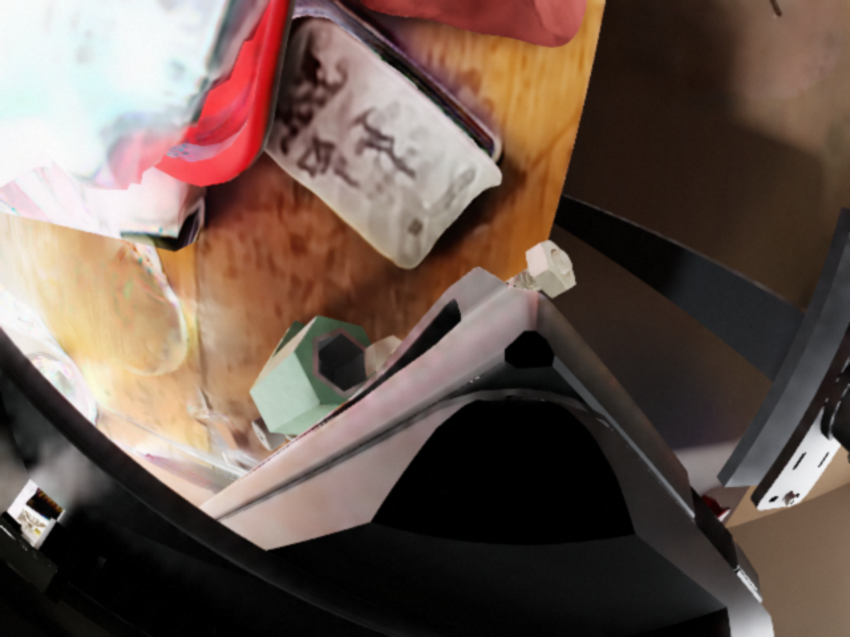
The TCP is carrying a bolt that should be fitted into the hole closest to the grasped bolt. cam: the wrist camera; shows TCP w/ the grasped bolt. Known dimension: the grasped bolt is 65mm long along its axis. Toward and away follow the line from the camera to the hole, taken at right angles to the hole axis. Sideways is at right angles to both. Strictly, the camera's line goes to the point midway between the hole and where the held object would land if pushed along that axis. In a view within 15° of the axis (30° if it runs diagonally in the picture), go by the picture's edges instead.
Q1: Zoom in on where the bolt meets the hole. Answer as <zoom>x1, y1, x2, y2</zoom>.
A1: <zoom>320, 310, 490, 480</zoom>
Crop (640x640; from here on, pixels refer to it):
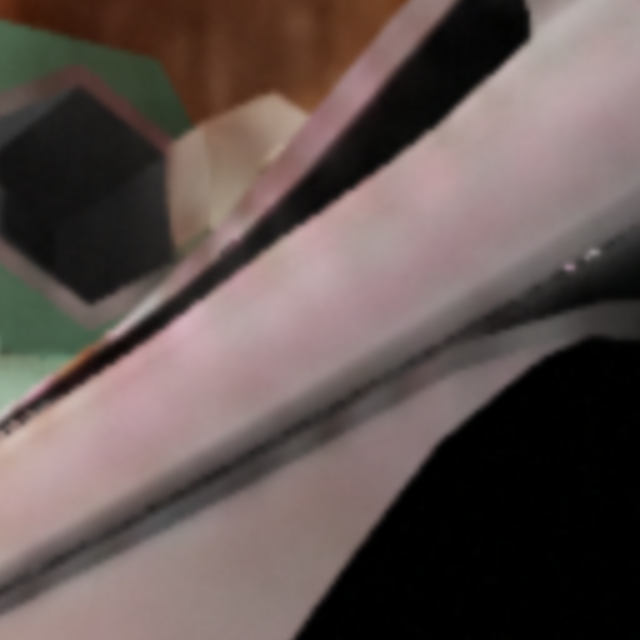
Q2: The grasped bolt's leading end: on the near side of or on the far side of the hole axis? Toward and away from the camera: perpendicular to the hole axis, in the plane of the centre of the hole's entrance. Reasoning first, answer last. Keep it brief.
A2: Leading end at (242, 213), hole at (84, 192)
Gap along the axis ≈ 2.0 mm
Pushed straight in, it lands at (228, 221)
Its miss has a component of 105.9 px to the far side
Scale that way ≈ 9.64 px/mm
Offset = 105.9 / 9.64 = 11.0 mm
Answer: far side
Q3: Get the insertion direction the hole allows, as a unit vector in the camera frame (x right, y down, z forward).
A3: [-0.65, 0.42, 0.64]
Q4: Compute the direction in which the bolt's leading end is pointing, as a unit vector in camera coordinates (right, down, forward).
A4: [-0.64, 0.42, 0.64]
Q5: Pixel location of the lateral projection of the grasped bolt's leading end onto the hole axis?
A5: (97, 183)
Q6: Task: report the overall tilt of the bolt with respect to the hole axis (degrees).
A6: 0°
